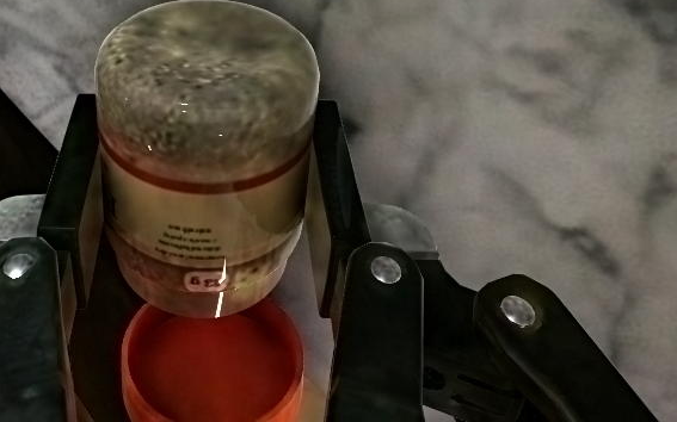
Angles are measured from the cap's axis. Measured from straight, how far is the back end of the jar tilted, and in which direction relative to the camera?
7°, toward the camera
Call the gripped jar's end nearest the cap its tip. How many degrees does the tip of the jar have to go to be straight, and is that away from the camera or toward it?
7°, toward the camera
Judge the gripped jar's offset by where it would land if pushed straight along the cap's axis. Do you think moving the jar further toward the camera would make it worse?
No
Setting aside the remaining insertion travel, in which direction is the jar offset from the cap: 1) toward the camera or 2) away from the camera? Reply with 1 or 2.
2
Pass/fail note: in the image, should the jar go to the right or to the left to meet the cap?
To the right
